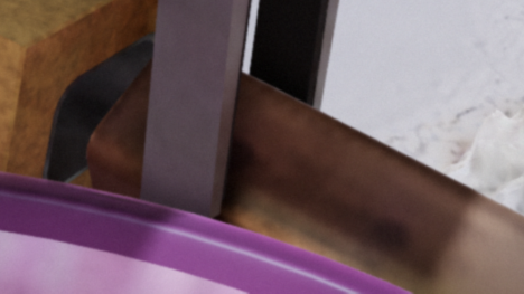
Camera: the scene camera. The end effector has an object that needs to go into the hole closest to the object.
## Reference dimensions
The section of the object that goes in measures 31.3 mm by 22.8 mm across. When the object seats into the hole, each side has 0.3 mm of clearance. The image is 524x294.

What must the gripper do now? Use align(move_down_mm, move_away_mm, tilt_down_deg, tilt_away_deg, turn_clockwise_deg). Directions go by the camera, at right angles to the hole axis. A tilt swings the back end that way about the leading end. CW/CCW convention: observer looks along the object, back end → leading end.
align(1.8, -1.8, 0, -1, 27)
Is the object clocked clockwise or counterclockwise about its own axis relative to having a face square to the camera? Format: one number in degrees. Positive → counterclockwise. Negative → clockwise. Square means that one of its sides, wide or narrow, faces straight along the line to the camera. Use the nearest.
-26.9
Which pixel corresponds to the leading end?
(131, 116)
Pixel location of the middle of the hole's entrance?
(102, 112)
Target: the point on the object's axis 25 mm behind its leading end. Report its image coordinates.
(244, 175)
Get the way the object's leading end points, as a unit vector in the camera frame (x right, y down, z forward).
[-0.84, -0.42, 0.34]
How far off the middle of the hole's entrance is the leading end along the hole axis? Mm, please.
5 mm
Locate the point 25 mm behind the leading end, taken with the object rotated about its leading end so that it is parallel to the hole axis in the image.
(244, 175)
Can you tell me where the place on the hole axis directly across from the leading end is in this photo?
(124, 123)
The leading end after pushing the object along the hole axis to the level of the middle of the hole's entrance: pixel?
(110, 105)
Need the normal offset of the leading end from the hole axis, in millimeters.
3 mm
